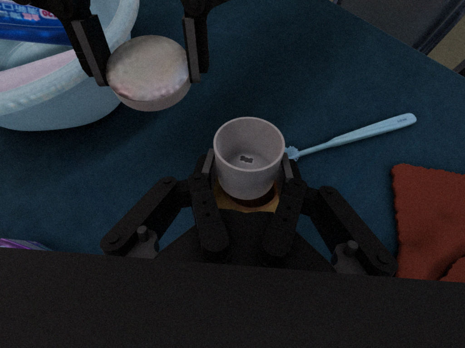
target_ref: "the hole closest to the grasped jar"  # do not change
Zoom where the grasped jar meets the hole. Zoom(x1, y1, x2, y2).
zoom(200, 120, 310, 230)
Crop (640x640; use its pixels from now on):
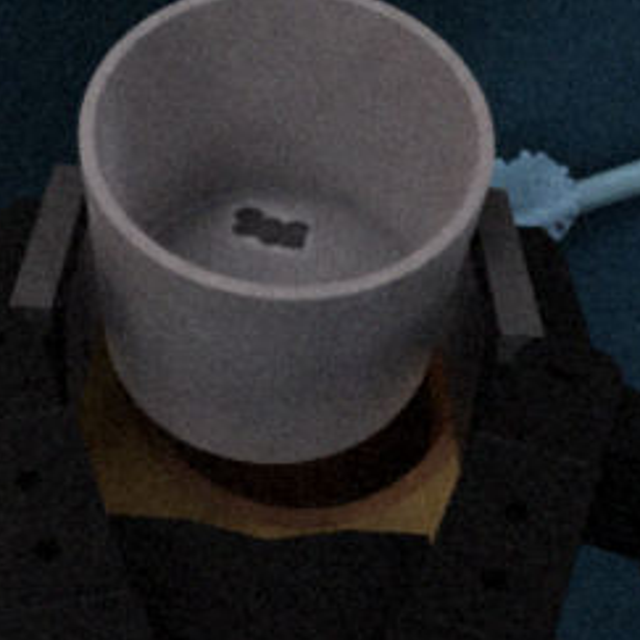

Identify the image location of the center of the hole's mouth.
(299, 348)

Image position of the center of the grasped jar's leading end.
(268, 323)

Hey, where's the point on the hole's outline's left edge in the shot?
(139, 316)

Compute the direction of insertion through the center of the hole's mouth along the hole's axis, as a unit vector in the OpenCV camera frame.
[0.00, 0.36, 0.93]

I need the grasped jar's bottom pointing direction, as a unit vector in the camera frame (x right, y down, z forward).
[0.00, 0.54, 0.84]

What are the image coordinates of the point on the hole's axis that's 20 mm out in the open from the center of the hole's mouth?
(310, 300)

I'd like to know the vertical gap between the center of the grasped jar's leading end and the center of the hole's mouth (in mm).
8.1 mm

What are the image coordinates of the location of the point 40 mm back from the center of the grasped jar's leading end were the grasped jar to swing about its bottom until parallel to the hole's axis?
(286, 206)

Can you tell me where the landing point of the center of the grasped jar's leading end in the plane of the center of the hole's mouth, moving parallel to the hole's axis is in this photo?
(265, 342)

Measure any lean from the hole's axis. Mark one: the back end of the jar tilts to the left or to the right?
left

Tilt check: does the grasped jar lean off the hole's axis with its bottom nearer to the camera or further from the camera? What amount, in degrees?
nearer, 11 degrees

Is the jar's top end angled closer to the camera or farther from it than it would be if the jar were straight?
It's angled farther from the camera.

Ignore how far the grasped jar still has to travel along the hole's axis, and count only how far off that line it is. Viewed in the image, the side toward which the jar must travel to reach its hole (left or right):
Right
